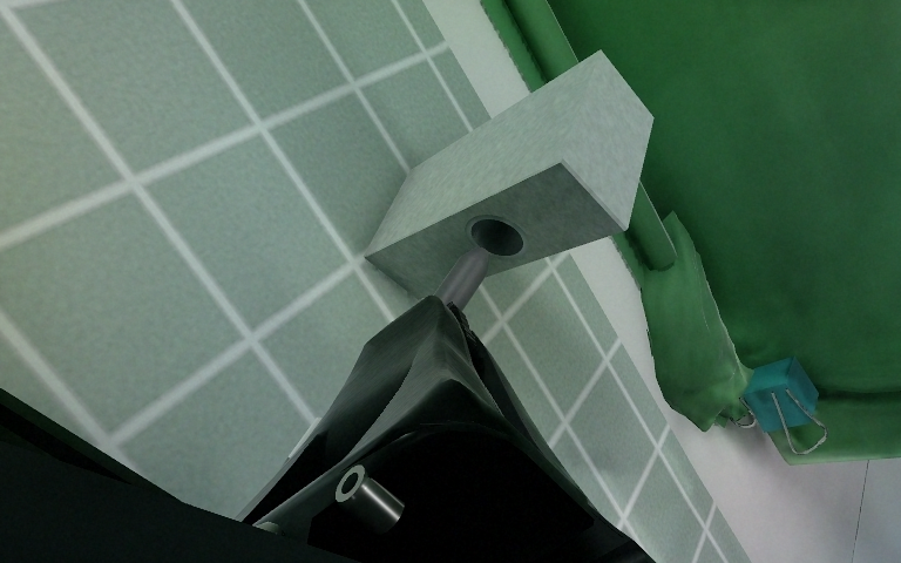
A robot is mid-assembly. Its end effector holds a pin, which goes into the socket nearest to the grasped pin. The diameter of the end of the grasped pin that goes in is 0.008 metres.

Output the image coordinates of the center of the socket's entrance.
[496, 238]
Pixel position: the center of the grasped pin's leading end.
[483, 251]
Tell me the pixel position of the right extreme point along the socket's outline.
[522, 248]
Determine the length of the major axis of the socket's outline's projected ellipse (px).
55 px
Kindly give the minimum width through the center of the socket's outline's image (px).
33 px
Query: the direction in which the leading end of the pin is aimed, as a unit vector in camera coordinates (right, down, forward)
[0.53, -0.76, 0.38]
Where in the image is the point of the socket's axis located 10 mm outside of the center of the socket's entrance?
[484, 268]
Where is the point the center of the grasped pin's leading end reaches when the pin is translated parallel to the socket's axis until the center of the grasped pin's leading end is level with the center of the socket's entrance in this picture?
[488, 239]
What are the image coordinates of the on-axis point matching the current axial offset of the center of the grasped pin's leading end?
[491, 250]
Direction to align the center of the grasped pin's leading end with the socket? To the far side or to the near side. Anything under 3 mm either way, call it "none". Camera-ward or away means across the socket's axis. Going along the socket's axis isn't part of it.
none
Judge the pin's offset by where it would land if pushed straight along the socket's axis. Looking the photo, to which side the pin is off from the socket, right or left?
Left
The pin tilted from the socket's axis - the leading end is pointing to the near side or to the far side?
Near side
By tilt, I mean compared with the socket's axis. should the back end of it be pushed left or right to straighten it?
right
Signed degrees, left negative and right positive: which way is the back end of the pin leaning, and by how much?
-11°
